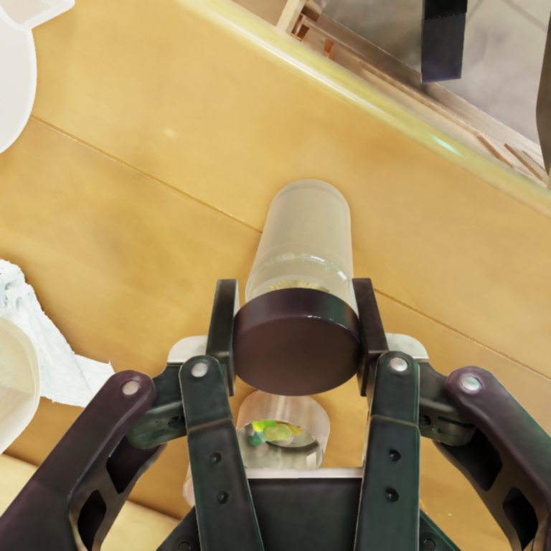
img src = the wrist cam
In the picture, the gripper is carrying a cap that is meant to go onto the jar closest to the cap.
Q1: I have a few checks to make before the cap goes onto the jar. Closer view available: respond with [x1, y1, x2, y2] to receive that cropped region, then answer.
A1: [210, 230, 400, 420]
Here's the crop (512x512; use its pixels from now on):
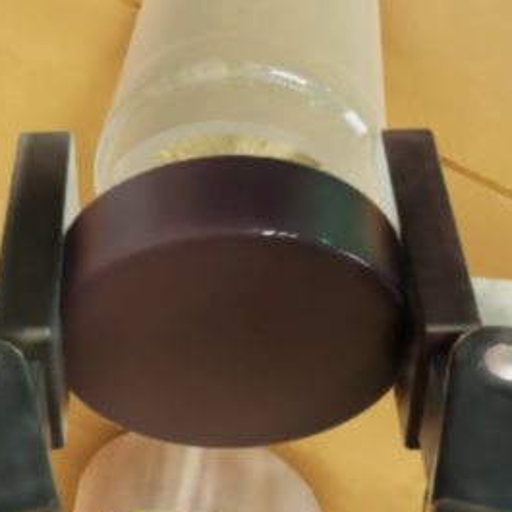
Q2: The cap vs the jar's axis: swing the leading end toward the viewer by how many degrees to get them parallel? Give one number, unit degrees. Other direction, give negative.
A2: -10.4
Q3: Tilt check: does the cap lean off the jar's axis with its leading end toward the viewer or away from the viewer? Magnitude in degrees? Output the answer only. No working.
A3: toward, 10.4 degrees
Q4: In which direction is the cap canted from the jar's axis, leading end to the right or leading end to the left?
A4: left
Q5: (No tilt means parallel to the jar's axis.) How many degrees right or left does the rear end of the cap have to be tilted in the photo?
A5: 6.9° left.
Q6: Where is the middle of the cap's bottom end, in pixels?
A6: [228, 275]
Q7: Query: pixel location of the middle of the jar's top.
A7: [233, 242]
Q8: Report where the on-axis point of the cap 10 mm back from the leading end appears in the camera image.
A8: [231, 339]
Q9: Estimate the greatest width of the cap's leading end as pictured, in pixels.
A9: 346 px
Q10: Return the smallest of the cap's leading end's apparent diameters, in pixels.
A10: 222 px
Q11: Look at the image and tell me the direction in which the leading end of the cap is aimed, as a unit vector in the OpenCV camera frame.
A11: [0.00, -0.69, 0.72]
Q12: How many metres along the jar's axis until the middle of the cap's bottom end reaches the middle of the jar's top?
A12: 0.0069 m
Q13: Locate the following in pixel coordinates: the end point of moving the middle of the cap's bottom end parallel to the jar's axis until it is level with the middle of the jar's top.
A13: [232, 241]
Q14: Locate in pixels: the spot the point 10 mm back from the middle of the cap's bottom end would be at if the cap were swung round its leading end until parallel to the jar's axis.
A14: [222, 328]
